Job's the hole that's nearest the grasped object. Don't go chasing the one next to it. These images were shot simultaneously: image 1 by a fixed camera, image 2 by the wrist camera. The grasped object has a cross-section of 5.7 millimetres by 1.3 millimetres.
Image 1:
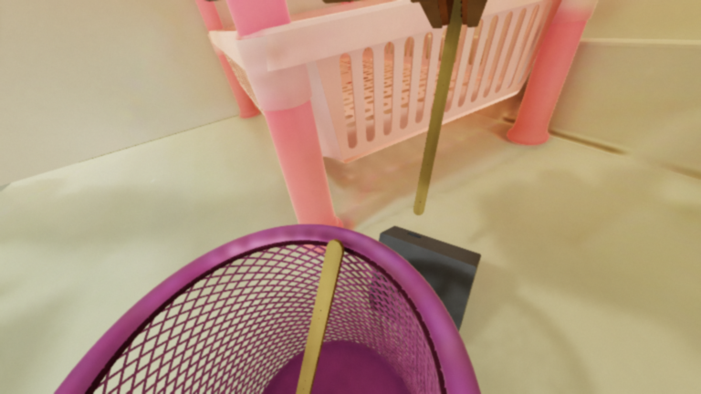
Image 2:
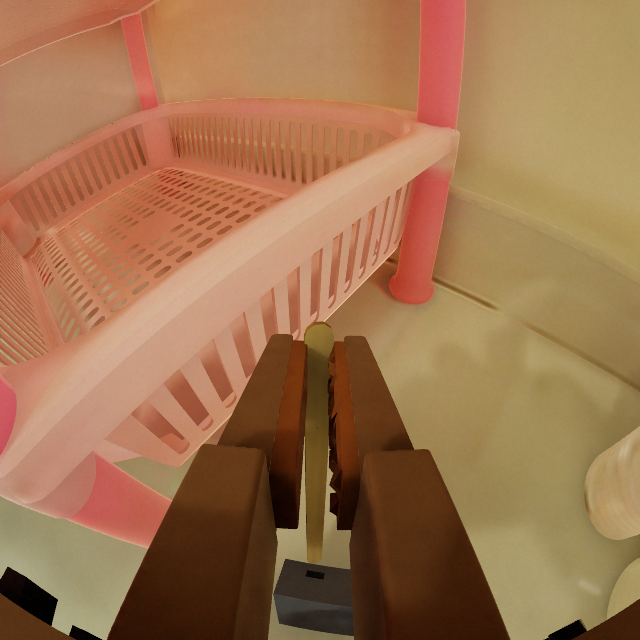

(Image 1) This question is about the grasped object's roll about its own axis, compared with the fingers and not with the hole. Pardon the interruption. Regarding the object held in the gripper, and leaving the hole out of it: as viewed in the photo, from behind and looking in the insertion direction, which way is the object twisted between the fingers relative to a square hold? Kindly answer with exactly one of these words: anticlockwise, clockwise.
anticlockwise
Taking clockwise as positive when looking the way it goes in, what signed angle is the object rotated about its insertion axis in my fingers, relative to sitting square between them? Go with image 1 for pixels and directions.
-10.7°
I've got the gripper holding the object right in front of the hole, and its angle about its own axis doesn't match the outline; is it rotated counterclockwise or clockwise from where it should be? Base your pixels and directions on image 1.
It's rotated 21.2° counterclockwise from where it should be.
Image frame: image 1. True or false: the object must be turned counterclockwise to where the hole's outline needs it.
False
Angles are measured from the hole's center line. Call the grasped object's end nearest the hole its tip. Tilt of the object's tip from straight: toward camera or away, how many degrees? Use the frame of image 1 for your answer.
Away, 7.5°
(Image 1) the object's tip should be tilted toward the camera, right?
yes
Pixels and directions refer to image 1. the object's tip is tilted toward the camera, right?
no
